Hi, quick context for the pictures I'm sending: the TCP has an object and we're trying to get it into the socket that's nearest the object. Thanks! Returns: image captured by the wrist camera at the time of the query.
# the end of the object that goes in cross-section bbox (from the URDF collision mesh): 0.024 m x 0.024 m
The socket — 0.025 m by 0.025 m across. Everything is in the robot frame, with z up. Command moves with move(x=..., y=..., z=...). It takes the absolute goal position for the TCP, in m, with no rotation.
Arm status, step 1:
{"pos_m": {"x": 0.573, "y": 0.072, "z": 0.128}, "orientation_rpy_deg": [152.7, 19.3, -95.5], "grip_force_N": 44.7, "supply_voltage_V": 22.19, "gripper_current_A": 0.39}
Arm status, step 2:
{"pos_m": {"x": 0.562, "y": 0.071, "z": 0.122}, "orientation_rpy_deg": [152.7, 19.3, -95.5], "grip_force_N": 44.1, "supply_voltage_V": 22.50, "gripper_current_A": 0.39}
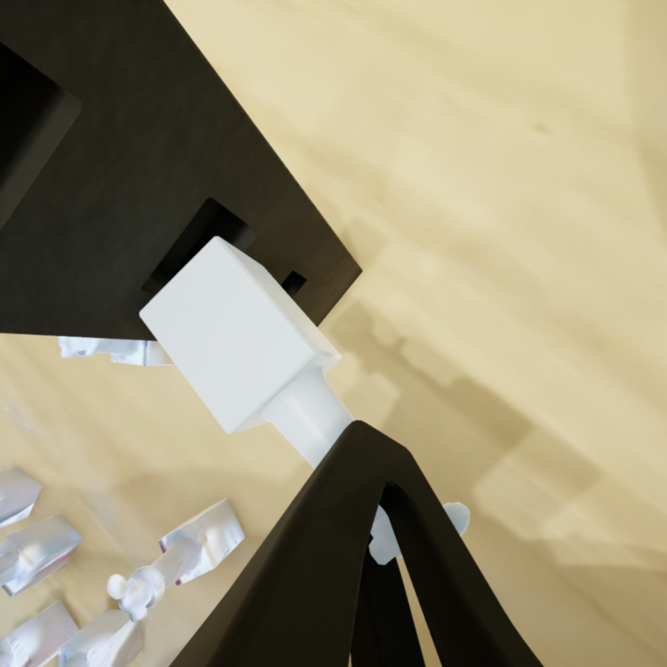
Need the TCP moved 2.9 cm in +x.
move(x=0.591, y=0.071, z=0.122)
